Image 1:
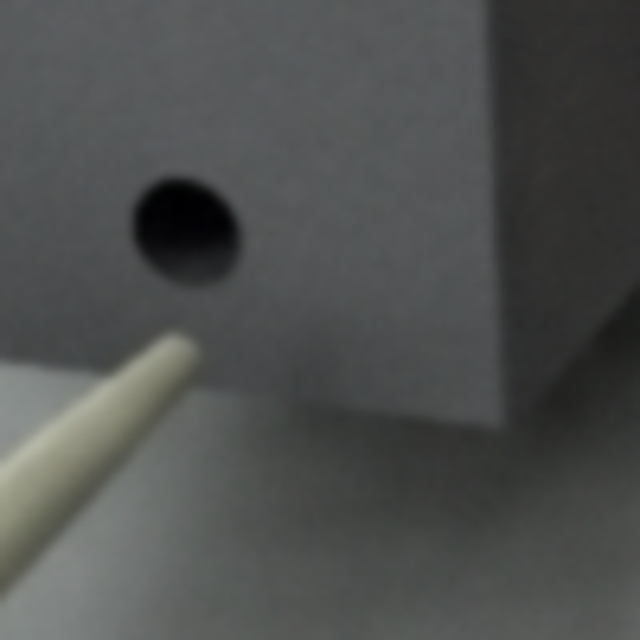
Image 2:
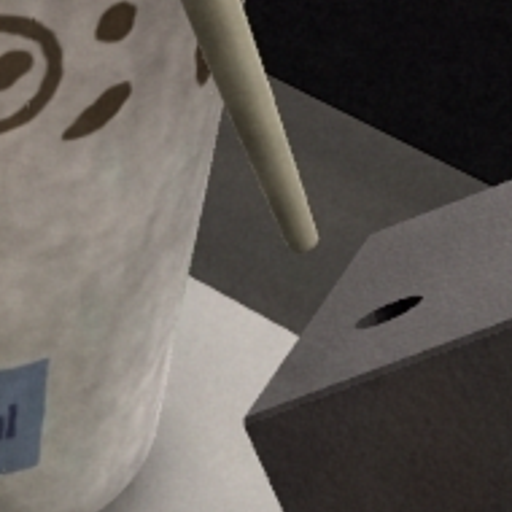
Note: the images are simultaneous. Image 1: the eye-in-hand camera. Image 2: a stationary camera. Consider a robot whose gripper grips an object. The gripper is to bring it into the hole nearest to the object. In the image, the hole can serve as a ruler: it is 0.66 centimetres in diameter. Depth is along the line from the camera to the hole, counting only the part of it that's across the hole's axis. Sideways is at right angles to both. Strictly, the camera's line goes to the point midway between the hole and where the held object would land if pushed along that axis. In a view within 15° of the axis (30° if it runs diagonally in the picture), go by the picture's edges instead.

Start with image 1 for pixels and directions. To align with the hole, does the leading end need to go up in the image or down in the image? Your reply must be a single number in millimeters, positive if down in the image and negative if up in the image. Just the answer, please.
-4.8
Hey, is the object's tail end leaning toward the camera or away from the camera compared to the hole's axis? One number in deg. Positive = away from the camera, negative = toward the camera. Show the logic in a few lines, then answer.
If it were straight, the object would be seen about 35° from end-on
It's seen about 28° from end-on
Its tail end leans 35 - 28 = 7° toward the camera, so its leading end points away from the camera
=> -7
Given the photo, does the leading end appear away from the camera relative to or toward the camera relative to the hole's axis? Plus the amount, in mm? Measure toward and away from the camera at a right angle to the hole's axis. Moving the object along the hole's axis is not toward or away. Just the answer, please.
0.0 mm
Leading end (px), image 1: [181, 357]
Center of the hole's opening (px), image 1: [186, 233]
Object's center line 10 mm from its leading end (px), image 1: [115, 419]
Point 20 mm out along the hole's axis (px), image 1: [24, 377]
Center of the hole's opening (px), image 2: [388, 312]
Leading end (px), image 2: [305, 248]
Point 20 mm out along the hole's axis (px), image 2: [295, 104]
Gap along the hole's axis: 8.6 mm
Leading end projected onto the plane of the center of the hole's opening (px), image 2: [345, 337]
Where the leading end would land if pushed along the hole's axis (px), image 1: [246, 296]
